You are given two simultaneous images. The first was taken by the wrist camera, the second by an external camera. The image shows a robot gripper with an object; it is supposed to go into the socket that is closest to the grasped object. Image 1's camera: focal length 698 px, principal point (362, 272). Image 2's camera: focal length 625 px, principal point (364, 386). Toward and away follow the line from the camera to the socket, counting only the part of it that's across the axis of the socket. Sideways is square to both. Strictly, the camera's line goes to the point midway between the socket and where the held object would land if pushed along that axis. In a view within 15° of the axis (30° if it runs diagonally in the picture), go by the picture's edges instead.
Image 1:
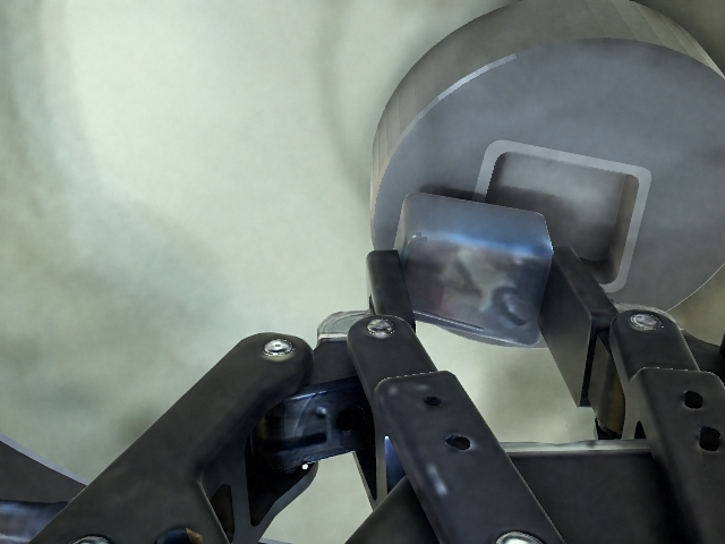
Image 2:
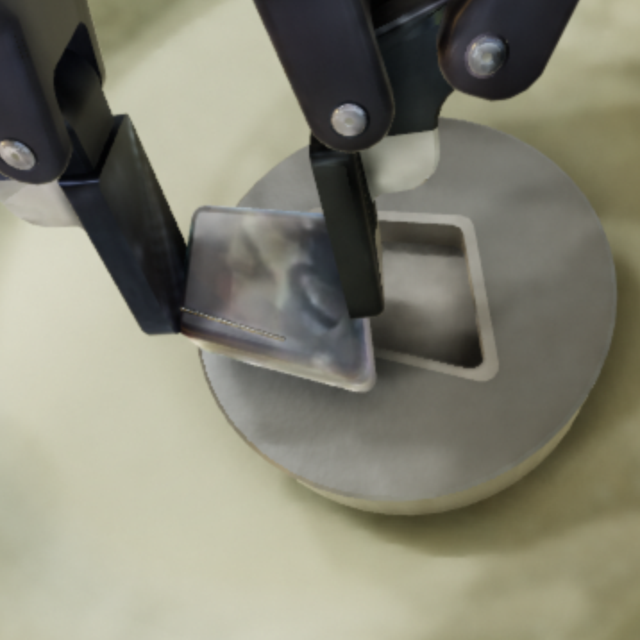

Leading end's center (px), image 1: (471, 251)
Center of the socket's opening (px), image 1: (560, 223)
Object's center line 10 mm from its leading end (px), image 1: (475, 279)
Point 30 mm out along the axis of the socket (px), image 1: (586, 305)
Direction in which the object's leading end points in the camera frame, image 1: [0.01, -0.72, 0.69]
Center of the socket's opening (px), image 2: (393, 288)
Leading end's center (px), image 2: (293, 311)
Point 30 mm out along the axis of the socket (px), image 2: (373, 214)
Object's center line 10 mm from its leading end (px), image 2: (280, 294)
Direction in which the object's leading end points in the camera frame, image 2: [0.16, 0.24, 0.96]
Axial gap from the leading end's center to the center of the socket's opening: 4.9 mm
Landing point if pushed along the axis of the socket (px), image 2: (298, 320)
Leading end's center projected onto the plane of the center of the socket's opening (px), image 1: (469, 239)
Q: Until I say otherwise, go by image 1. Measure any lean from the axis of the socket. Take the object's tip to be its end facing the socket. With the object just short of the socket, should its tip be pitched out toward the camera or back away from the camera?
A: Back away from the camera
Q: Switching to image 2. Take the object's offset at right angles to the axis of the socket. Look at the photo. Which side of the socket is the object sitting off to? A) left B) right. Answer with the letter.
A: A
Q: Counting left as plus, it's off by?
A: 23.1 mm
